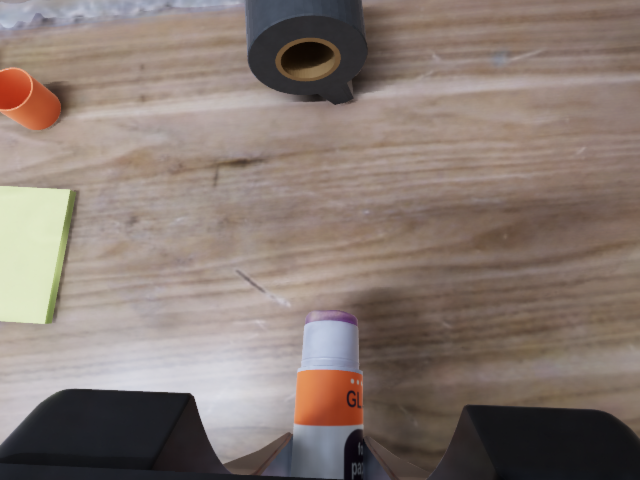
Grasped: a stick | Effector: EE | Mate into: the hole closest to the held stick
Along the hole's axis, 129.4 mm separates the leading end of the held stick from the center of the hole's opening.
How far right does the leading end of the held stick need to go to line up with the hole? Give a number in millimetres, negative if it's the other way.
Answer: -0.2
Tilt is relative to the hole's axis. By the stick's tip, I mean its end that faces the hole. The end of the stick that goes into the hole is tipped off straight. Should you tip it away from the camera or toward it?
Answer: toward
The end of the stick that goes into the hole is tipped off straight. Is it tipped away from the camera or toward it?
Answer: away
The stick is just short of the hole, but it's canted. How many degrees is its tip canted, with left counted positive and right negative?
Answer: -6.6°
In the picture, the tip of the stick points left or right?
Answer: right
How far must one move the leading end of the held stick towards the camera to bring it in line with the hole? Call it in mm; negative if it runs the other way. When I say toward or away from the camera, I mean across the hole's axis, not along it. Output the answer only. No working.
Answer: 0.3
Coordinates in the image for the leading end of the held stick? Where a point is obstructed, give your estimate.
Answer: (331, 315)
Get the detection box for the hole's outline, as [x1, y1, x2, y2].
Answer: [280, 41, 335, 78]
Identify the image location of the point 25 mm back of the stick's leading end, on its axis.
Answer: (329, 373)
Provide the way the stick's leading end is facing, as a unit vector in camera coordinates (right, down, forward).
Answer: [0.04, -0.88, 0.47]
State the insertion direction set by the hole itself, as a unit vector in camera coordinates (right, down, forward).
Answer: [-0.09, -0.98, 0.19]
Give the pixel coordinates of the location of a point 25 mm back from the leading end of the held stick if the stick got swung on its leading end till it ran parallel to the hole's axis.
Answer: (336, 373)
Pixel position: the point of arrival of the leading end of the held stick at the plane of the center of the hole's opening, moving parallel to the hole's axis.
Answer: (308, 61)
